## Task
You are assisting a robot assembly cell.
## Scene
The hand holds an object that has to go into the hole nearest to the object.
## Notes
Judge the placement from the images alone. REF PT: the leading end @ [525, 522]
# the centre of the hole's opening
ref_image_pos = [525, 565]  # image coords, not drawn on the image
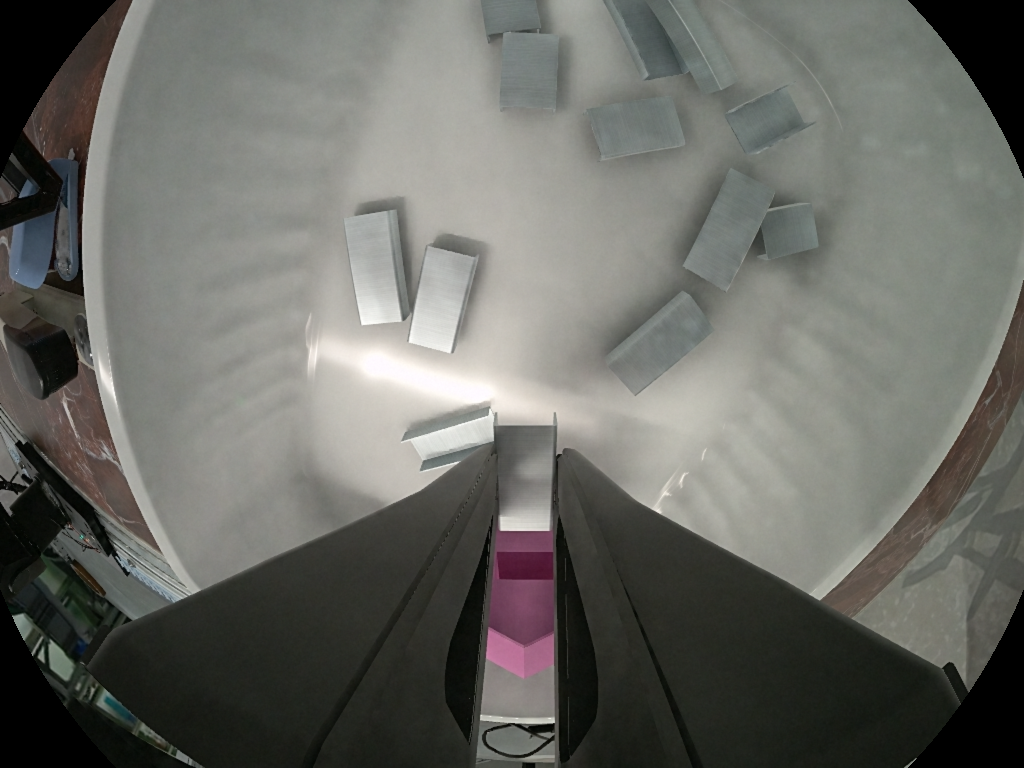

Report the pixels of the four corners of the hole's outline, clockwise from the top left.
[496, 551], [555, 551], [556, 579], [494, 579]
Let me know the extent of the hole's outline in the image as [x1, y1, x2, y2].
[494, 551, 556, 579]
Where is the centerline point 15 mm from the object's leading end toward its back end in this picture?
[525, 473]
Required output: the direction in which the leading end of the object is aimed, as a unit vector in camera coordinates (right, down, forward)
[0.02, 0.93, 0.38]
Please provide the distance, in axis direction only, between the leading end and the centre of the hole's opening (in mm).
15.4
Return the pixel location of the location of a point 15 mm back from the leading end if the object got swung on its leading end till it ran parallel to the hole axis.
[525, 477]
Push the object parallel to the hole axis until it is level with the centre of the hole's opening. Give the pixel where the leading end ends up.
[525, 559]
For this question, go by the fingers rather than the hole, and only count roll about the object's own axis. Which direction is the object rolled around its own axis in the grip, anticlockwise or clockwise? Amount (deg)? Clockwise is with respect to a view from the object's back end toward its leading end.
1° anticlockwise
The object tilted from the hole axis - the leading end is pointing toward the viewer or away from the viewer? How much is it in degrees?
5° toward
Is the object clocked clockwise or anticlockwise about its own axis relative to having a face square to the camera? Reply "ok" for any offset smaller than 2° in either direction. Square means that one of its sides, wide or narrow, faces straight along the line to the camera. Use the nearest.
ok
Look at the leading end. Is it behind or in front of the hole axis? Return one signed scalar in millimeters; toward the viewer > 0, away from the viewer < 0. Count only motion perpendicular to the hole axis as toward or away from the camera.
-2.2
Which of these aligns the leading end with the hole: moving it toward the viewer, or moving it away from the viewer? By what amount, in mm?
2.2 mm toward
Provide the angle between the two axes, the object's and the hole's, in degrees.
5
